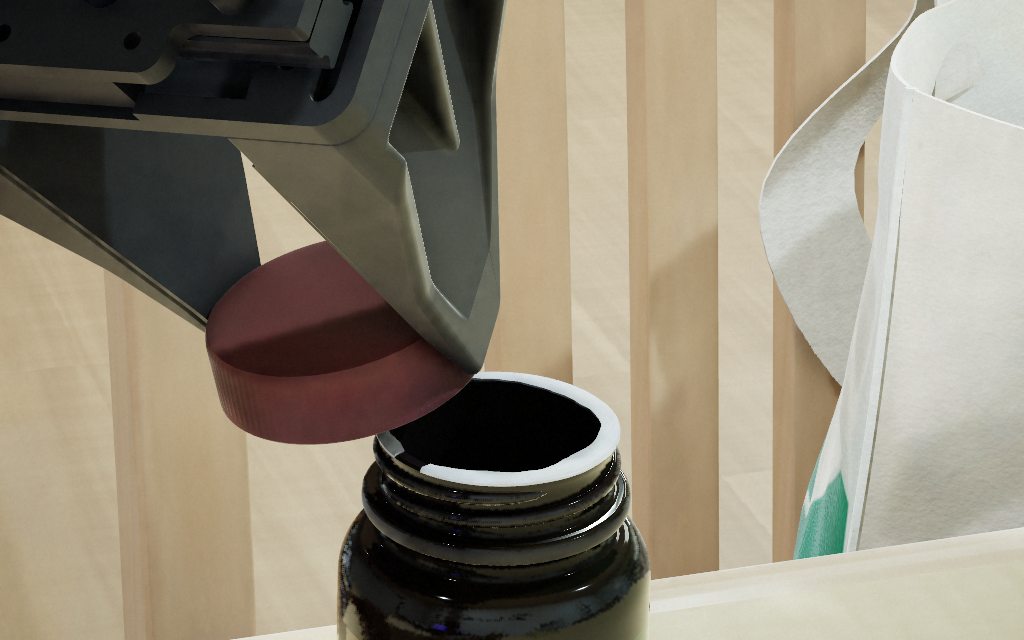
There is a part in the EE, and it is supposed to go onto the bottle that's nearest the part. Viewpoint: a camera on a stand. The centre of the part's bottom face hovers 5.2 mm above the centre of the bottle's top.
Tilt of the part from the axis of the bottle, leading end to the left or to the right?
Right

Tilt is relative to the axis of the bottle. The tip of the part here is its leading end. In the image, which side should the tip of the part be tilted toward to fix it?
Left

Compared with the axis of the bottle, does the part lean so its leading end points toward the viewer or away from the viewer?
Away

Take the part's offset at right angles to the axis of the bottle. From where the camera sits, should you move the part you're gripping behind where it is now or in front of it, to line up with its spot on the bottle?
In front
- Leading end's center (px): (353, 367)
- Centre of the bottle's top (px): (497, 424)
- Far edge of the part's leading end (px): (354, 298)
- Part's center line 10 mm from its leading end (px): (338, 310)
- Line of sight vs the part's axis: 60°
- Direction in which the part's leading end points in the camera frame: [0.20, 0.84, 0.50]
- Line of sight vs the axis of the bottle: 63°
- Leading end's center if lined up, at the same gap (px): (498, 392)
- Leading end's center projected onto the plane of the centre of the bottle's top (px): (353, 398)
